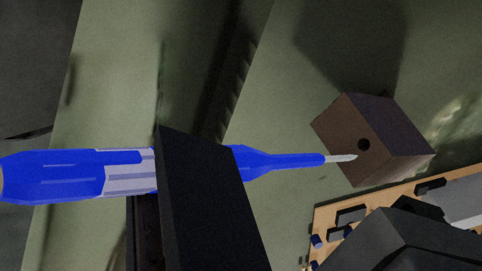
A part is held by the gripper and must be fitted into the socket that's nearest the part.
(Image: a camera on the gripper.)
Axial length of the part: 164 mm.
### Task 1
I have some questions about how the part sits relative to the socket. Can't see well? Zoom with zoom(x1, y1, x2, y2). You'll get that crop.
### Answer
zoom(300, 110, 400, 210)
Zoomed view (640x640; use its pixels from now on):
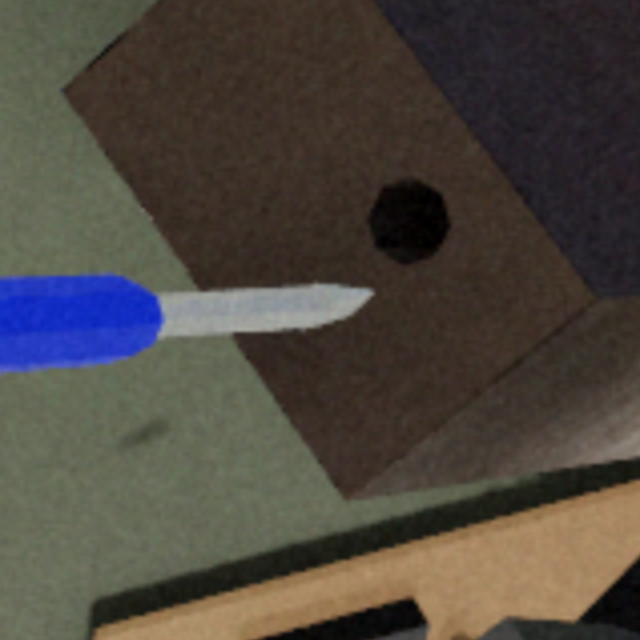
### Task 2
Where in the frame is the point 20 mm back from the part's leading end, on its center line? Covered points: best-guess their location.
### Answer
[199, 313]
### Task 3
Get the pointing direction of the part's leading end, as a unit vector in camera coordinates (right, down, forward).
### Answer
[0.71, -0.01, 0.70]
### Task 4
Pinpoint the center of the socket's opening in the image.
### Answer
[408, 221]
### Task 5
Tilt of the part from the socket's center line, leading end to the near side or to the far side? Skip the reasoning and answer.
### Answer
near side
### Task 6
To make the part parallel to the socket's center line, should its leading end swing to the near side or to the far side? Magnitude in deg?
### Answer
7 degrees to the far side
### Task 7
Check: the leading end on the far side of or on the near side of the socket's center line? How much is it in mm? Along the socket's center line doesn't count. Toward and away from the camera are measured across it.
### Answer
3.6 mm to the near side
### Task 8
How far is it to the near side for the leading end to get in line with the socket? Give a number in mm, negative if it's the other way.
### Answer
-3.6
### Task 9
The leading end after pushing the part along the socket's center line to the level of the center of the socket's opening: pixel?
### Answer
[455, 298]
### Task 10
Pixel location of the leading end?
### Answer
[363, 303]
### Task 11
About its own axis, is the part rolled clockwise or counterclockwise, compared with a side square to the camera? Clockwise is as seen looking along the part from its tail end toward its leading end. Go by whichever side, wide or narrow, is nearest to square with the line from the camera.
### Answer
counterclockwise
